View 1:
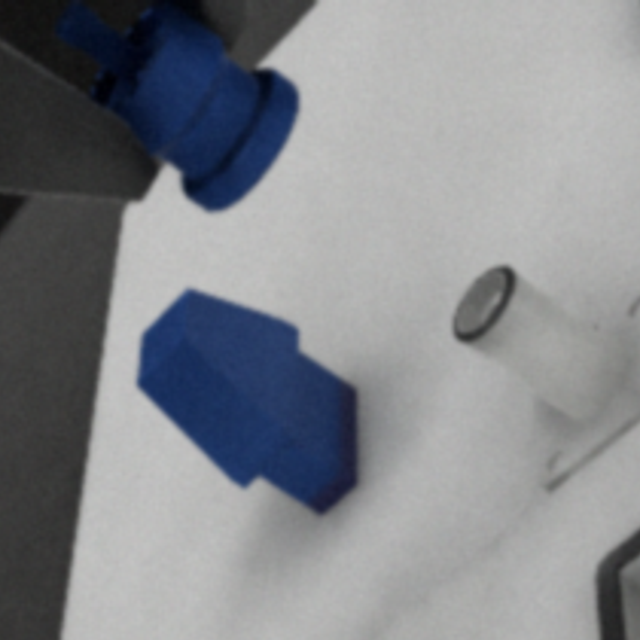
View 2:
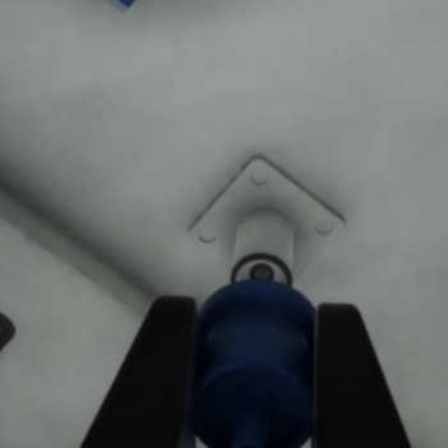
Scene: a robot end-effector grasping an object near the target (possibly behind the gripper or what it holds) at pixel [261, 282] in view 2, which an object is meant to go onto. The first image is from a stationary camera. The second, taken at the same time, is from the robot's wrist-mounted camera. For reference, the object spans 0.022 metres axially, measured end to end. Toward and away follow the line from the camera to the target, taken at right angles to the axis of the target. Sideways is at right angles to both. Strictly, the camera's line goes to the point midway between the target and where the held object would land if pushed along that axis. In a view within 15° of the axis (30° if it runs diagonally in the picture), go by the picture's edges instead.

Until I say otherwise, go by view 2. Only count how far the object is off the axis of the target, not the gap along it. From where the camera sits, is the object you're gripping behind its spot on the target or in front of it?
In front
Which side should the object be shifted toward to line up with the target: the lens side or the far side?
the far side
